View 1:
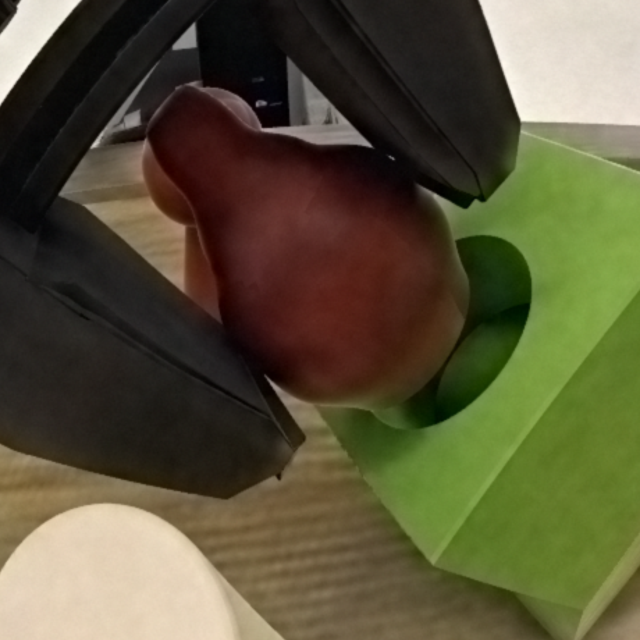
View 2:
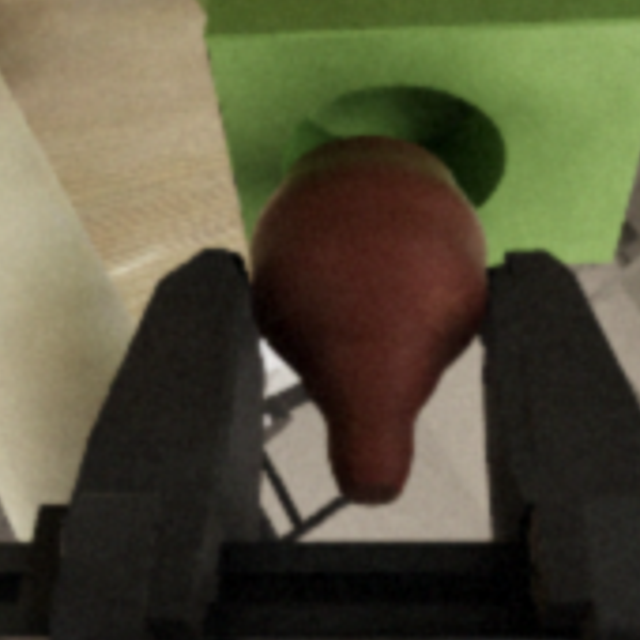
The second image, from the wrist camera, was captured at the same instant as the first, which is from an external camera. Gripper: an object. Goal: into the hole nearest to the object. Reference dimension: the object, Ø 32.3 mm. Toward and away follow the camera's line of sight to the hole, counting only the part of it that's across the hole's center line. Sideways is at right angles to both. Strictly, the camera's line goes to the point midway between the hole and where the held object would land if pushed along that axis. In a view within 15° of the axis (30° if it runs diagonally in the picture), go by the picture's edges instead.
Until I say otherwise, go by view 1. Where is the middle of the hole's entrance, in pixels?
(438, 325)
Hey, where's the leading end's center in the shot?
(400, 328)
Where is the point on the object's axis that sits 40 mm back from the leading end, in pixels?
(192, 137)
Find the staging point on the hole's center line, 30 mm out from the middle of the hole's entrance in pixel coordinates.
(301, 195)
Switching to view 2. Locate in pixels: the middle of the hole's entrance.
(393, 166)
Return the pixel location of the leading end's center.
(367, 197)
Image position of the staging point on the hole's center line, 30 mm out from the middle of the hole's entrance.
(402, 342)
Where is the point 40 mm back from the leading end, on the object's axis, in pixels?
(370, 455)
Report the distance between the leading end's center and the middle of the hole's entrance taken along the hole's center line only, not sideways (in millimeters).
5.4 mm
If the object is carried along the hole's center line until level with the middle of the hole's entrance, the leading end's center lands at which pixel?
(366, 169)
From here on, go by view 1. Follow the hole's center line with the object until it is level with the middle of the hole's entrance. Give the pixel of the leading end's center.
(422, 347)
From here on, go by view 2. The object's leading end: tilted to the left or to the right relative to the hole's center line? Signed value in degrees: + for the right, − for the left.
0
